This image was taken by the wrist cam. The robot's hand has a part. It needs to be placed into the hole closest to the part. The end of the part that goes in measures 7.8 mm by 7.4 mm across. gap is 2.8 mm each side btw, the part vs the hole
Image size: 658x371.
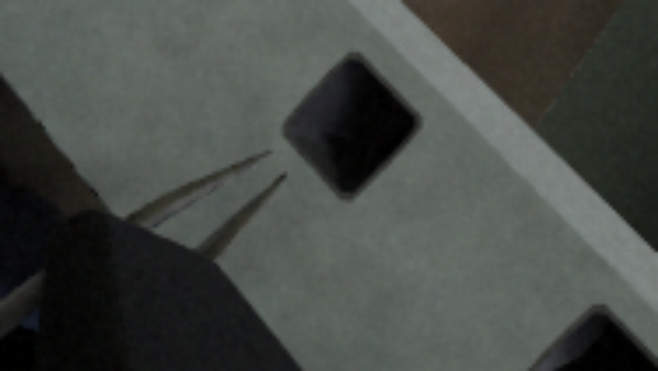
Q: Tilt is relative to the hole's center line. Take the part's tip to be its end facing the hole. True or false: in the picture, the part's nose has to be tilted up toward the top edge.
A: False
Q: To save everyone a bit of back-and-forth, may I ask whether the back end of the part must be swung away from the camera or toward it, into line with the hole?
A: Away
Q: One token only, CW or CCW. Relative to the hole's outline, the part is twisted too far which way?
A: CW
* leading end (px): x=277, y=163
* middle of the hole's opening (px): x=350, y=125
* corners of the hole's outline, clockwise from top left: x=352, y=53, x=420, y=123, x=348, y=200, x=283, y=127
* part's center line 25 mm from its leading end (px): x=209, y=214
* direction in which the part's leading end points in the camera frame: [0.20, -0.03, 0.98]
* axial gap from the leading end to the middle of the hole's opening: 19.8 mm
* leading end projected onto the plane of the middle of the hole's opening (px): x=338, y=173
